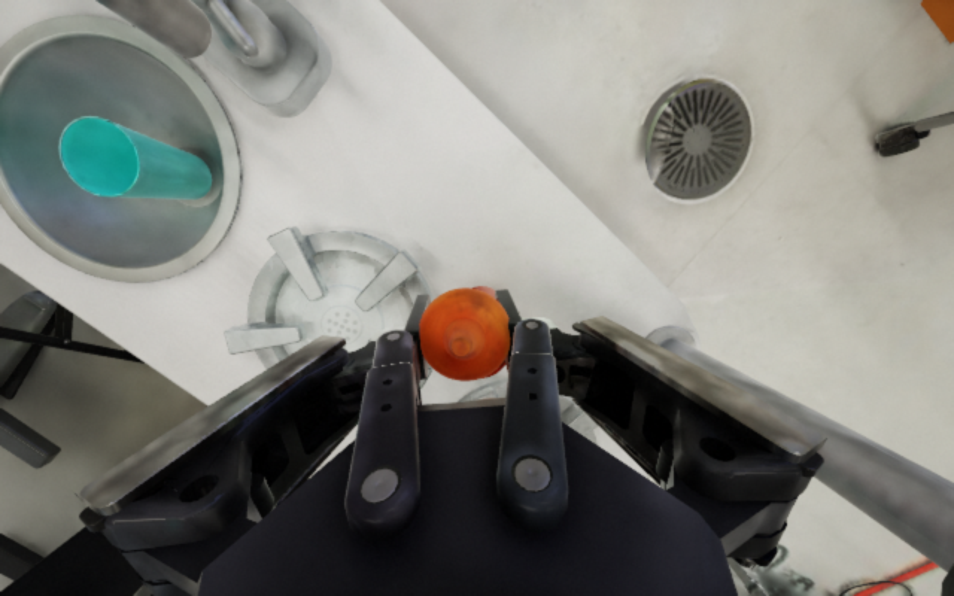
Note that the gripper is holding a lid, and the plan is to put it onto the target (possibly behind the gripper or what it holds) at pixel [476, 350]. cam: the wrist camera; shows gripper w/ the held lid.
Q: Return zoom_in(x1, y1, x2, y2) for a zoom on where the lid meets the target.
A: zoom_in(360, 180, 550, 370)
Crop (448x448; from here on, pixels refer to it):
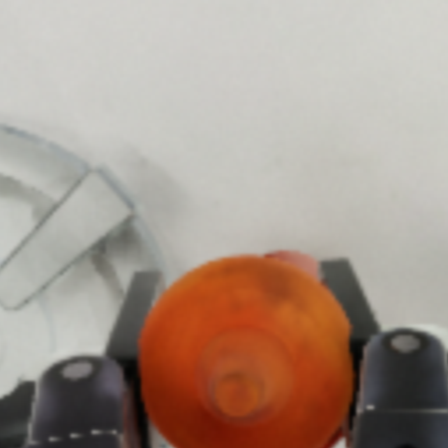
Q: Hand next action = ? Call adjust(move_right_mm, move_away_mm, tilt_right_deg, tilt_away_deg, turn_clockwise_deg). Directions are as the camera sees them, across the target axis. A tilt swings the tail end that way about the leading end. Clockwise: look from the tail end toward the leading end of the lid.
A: adjust(4.7, 16.5, -1, 10, 0)
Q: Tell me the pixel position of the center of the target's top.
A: [274, 402]
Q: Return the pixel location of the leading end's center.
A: [247, 364]
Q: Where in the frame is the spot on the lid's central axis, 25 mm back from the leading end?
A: [247, 390]
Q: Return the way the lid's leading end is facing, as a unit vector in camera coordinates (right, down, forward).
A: [-0.04, -0.02, 1.00]
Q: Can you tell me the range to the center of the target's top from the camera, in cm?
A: 15.2 cm
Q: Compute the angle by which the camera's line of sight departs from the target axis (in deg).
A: 20°
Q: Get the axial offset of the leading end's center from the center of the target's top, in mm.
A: 26.9 mm
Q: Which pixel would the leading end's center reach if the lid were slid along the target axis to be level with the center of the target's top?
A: [248, 323]
